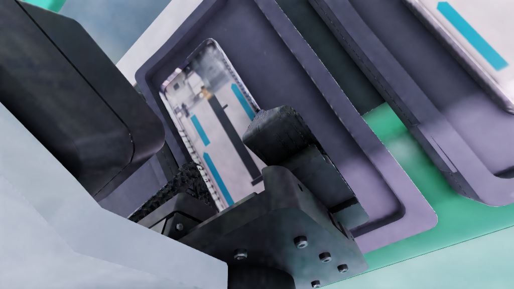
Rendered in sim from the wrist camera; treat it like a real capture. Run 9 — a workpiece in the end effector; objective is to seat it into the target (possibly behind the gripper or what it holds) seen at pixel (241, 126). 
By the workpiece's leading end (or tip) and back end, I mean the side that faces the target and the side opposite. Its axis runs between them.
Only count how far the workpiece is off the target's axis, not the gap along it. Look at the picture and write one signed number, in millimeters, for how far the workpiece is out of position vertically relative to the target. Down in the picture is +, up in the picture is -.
+11.2 mm

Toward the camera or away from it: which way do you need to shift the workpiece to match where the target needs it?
Toward

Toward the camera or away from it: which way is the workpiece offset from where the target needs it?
Away
